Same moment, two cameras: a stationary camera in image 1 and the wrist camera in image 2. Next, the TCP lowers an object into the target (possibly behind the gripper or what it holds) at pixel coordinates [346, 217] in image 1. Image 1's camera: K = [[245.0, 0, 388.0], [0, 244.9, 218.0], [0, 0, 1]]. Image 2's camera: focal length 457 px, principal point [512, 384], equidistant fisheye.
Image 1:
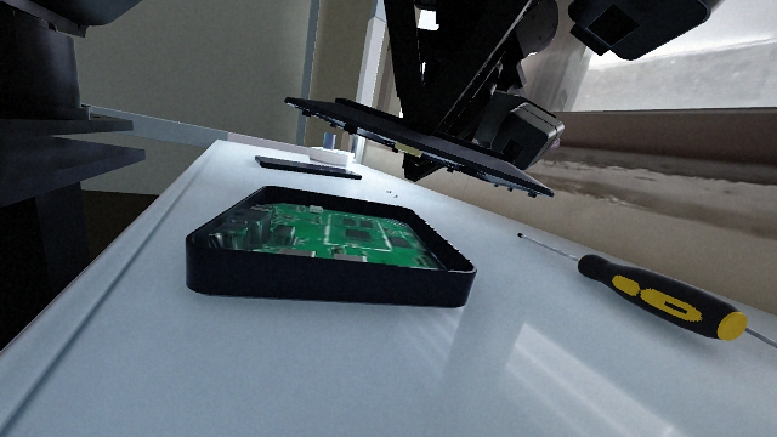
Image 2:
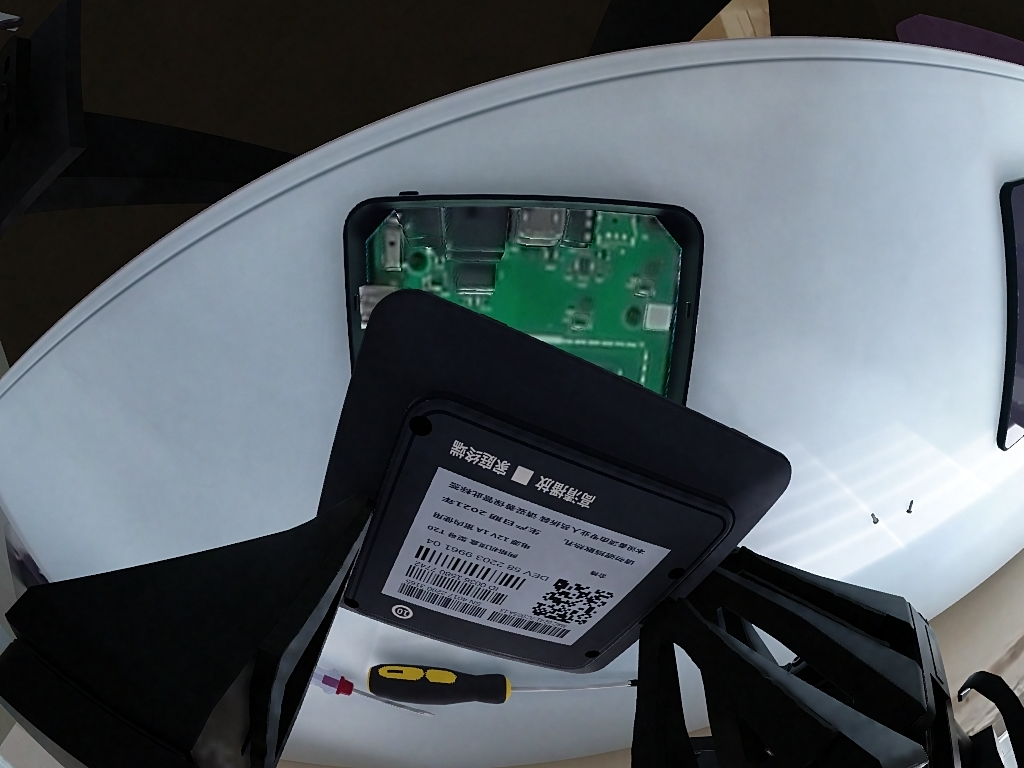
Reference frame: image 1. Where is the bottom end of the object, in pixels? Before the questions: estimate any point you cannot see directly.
[417, 159]

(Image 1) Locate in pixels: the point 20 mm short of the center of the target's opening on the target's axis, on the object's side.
[353, 182]

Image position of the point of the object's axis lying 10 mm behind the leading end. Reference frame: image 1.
[423, 141]

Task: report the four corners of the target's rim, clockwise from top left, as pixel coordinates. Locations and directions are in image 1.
[178, 244], [267, 184], [408, 207], [483, 273]

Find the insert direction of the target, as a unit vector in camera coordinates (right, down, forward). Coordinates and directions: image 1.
[-0.21, 0.94, 0.25]

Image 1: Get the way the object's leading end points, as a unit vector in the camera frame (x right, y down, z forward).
[-0.33, 0.91, 0.24]

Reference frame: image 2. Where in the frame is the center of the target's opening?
[521, 376]

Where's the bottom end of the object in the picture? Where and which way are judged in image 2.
[523, 542]

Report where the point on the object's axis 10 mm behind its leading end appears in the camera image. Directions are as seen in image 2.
[522, 571]

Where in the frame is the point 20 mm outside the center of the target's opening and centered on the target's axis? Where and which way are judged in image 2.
[522, 400]

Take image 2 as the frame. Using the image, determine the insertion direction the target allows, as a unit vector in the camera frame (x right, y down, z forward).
[0.01, -0.33, 0.94]

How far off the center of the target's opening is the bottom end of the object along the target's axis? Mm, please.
39.2 mm

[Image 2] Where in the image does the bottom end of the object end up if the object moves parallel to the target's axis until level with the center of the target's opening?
[522, 469]

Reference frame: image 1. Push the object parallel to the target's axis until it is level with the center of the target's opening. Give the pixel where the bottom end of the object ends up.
[401, 224]

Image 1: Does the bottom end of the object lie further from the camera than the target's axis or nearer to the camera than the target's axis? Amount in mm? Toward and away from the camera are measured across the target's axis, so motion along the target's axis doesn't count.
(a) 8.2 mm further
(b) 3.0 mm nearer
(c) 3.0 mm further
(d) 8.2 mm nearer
a

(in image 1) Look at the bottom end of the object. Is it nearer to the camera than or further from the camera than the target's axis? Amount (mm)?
further, 8.2 mm

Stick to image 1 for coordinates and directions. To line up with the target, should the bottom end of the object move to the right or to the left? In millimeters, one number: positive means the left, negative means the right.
32.1

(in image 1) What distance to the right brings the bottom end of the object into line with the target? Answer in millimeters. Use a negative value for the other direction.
-32.1

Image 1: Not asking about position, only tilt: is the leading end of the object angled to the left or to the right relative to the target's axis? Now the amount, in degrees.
left, 7 deg

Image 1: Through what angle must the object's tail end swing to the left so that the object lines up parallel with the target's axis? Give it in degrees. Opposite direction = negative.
7

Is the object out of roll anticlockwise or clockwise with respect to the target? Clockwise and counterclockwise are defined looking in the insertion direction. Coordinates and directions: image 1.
clockwise

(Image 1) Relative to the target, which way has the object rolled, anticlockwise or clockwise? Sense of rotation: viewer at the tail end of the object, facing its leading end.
clockwise

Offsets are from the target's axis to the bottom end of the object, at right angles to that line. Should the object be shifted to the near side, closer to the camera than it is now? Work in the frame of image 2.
Yes

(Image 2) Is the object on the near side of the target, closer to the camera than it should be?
No

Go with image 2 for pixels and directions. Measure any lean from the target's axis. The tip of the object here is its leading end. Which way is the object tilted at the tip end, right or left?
Right
